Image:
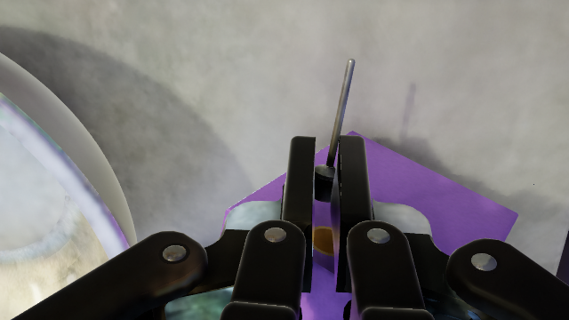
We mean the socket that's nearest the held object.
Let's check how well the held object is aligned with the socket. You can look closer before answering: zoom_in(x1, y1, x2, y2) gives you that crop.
zoom_in(180, 30, 430, 280)
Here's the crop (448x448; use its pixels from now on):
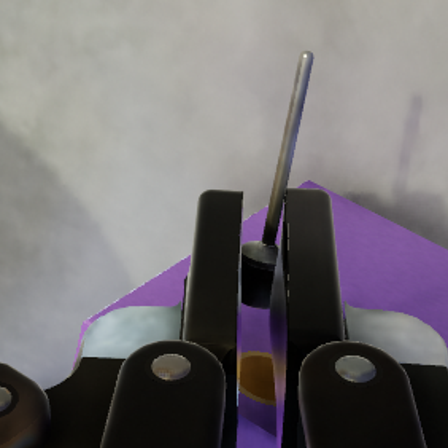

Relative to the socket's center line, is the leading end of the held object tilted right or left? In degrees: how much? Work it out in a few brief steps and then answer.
Leading end at [256, 299]
30 mm back along its center line: [295, 108]
If it were straight, that would be at [314, 123]
The difference has a component of 23.1 px left
At about 7.21 px/mm, that's 23.1 / 7.21 = 3.2 mm
Its rear end leans asin(3.2 / 30) = 6° that way, so its leading end points right
Final answer: right, 6°

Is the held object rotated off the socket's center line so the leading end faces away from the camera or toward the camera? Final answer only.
toward

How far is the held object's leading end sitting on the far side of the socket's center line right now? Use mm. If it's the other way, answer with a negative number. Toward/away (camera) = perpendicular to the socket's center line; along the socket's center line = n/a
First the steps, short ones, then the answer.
Leading end at [256, 299], socket at [267, 377]
Gap along the axis ≈ 10.4 mm
Pushed straight in, it lands at [238, 353]
Its miss has a component of 13.8 px away from the camera
Scale that way ≈ 3.82 px/mm
Offset = 13.8 / 3.82 = 3.6 mm
Final answer: +3.6

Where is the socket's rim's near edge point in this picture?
[261, 398]

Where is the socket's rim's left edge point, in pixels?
[234, 366]

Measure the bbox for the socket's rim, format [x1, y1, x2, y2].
[234, 355, 300, 401]

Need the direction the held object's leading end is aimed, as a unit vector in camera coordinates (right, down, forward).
[-0.16, 0.92, 0.36]
